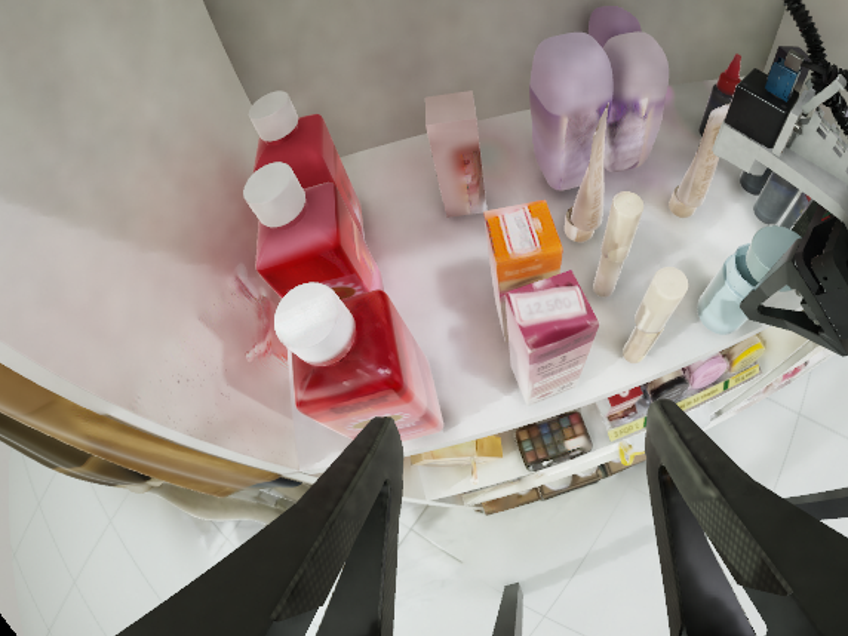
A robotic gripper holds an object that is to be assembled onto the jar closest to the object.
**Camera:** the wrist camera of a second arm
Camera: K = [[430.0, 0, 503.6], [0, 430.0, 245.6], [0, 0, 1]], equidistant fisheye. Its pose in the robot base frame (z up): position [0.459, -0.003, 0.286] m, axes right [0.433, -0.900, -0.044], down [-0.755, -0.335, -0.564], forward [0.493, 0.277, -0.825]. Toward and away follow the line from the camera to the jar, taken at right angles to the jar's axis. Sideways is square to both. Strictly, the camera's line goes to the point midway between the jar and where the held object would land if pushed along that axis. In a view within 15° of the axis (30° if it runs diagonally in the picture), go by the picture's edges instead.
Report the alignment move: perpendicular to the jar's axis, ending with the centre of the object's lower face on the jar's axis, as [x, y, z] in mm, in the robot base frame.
[2.6, 9.5, 0.0]
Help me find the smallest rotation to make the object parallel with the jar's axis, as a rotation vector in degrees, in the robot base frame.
[9, -5, 0]
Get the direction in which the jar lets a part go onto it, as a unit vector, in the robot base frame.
[0.00, 0.00, -1.00]
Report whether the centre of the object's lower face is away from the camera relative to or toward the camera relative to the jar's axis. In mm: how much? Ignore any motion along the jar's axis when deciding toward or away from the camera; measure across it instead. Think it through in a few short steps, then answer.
Bottom at [775, 265], jar at [756, 265]
Gap along the axis ≈ 9.7 mm
Pushed straight on, it lands at [768, 273]
Its miss has a component of 2.1 px away from the camera
Scale that way ≈ 1.11 px/mm
Offset = 2.1 / 1.11 = 1.9 mm
Answer: Away, 1.9 mm
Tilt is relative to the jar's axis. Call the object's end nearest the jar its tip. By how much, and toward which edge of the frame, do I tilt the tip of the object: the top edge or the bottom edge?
10° toward the top edge
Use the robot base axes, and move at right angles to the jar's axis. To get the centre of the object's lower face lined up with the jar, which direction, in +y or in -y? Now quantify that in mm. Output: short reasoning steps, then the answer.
Move down in the image ≈ -9.7 mm, along [-0.44, -0.90, 0.00]
Move away from the camera ≈ -1.9 mm, along [0.90, -0.44, 0.00]
y: -9.7 × -0.9 + -1.9 × -0.44 = 9.6 mm
Answer: +y, 9.6 mm
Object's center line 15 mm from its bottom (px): [782, 250]
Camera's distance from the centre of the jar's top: 29.7 cm
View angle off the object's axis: 45°
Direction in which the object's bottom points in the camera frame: [0.14, 0.67, 0.73]
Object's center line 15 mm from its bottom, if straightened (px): [785, 252]
